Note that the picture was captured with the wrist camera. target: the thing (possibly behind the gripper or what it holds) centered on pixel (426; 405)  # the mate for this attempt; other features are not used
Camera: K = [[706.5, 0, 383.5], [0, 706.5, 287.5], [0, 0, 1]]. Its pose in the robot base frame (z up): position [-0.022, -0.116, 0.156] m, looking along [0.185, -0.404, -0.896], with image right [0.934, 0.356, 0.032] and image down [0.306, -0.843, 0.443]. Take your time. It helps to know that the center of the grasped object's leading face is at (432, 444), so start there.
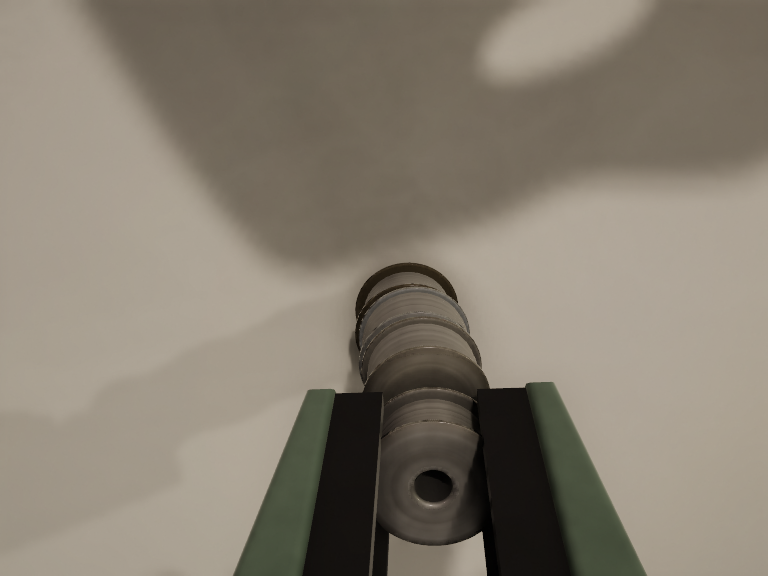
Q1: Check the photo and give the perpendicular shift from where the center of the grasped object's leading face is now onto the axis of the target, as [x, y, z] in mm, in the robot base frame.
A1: [-1.8, 3.4, 0.0]
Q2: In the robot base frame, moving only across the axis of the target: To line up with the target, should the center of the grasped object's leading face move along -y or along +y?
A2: +y
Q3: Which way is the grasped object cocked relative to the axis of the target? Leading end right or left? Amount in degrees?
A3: 4° right
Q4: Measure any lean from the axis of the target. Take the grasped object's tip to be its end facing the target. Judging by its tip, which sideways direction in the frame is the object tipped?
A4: Right
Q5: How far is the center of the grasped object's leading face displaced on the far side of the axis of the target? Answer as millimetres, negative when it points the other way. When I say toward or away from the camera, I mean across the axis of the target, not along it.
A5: +4
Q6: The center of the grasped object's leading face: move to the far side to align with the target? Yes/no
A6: no
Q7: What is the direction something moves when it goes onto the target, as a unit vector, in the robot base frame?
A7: [0.00, 0.00, -1.00]
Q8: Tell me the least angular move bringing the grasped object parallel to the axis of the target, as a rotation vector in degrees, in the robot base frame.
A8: [4, 7, 0]
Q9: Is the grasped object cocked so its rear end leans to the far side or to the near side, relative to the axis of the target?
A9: near side
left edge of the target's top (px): (362, 414)
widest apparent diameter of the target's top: 130 px
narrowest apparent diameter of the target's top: 107 px
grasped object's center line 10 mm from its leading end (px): (433, 481)
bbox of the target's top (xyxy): [362, 349, 491, 456]
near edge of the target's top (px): (418, 349)
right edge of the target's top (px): (492, 395)
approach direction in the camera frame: [-0.03, -0.44, 0.90]
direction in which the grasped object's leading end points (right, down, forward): [0.05, -0.34, 0.94]
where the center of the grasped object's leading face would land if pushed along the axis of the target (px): (429, 423)
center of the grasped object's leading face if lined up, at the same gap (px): (429, 425)
